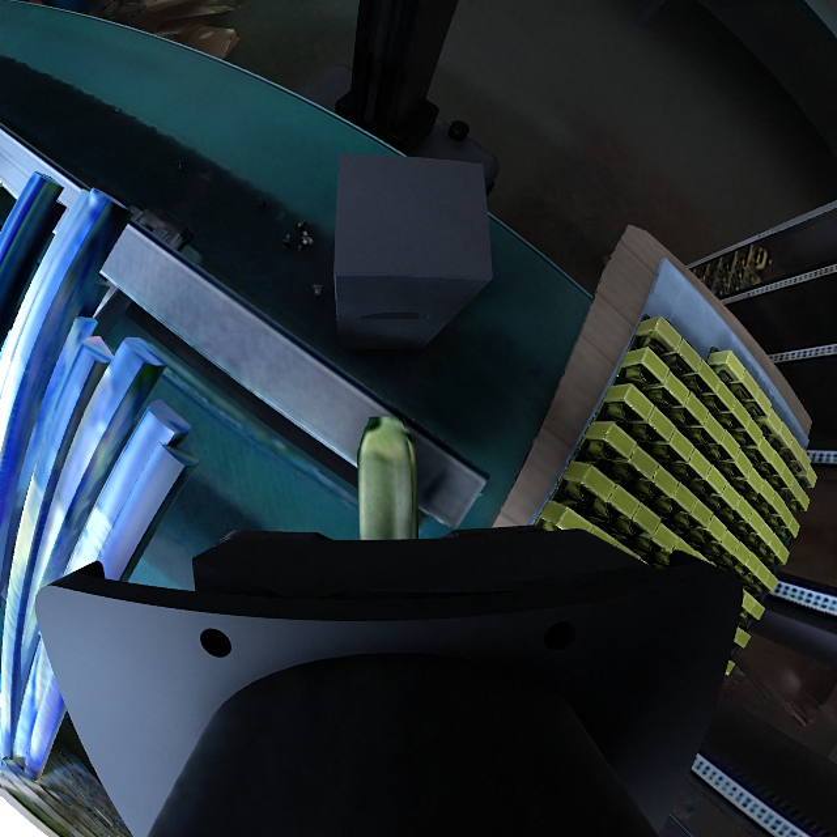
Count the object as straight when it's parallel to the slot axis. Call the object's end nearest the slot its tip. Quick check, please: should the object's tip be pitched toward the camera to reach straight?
No
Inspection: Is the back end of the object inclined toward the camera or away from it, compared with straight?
The back end is inclined 6° away from the camera.
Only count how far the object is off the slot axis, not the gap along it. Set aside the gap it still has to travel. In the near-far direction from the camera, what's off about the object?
It's too near the camera.
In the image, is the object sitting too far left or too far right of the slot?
Left
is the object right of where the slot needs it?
no
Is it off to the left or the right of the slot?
left
